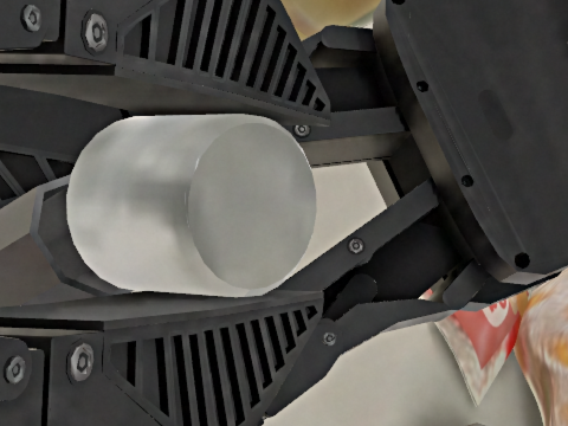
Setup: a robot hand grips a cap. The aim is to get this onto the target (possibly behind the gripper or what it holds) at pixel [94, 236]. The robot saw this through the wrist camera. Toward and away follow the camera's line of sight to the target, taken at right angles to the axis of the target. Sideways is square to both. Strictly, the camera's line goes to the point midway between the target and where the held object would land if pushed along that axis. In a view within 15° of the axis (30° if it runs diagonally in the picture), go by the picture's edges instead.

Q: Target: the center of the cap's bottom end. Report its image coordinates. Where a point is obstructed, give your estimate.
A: [146, 203]
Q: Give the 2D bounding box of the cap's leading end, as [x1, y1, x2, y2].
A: [66, 116, 216, 291]
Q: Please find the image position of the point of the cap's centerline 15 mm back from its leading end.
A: [209, 204]
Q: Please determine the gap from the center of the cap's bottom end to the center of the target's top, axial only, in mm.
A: 13.4
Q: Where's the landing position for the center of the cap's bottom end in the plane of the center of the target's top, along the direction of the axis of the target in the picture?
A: [93, 234]
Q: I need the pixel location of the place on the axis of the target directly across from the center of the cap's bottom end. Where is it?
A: [147, 204]
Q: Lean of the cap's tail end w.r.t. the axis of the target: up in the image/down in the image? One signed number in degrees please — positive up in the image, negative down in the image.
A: -21
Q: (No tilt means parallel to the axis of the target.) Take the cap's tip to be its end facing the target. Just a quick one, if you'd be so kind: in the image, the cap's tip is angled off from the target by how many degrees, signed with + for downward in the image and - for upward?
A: -21°
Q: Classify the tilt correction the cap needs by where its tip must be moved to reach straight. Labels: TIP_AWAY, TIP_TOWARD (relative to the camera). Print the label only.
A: TIP_TOWARD
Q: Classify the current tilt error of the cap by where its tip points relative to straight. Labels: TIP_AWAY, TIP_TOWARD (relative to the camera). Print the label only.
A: TIP_AWAY
